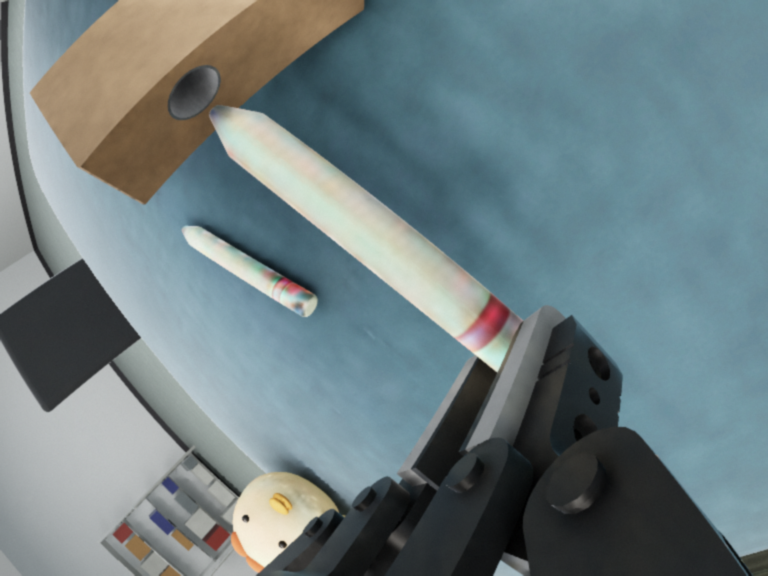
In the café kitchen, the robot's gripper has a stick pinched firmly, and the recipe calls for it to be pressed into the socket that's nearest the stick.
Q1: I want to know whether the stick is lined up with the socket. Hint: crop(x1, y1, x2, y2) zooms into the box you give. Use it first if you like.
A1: crop(110, 0, 350, 240)
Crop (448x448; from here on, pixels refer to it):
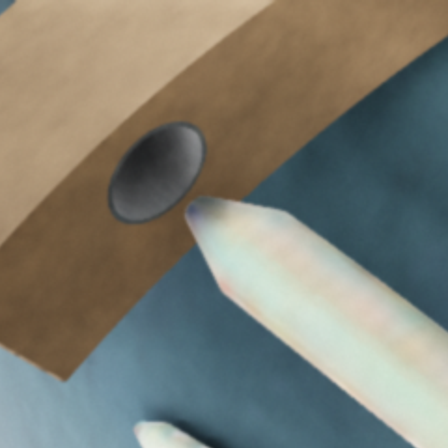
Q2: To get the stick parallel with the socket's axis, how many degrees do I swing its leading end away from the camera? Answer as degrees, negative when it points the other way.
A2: 3
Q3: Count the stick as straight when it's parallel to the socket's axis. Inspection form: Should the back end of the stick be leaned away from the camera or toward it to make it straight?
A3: The back end should be leaned 3° toward the camera.
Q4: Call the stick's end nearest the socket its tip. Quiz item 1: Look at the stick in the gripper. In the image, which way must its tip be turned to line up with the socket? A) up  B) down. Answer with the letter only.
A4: A
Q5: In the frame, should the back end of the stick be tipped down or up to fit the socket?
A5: down
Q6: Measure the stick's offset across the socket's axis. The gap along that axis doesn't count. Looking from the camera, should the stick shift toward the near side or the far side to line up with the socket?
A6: Near side
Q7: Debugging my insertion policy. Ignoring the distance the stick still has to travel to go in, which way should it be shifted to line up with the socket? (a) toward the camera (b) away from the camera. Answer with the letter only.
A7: a
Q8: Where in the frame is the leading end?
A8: [195, 207]
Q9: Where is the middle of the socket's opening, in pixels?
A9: [158, 174]
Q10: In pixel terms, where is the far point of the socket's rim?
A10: [181, 195]
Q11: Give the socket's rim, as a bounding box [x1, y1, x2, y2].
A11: [112, 126, 202, 219]
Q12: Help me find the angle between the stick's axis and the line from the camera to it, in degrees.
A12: 56°
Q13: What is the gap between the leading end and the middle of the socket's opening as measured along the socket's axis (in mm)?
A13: 6.4 mm
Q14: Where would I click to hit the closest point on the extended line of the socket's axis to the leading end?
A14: [186, 199]
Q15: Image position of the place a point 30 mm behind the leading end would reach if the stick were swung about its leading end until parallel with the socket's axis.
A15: [360, 356]
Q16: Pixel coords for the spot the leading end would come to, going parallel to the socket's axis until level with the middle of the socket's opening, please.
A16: [166, 182]
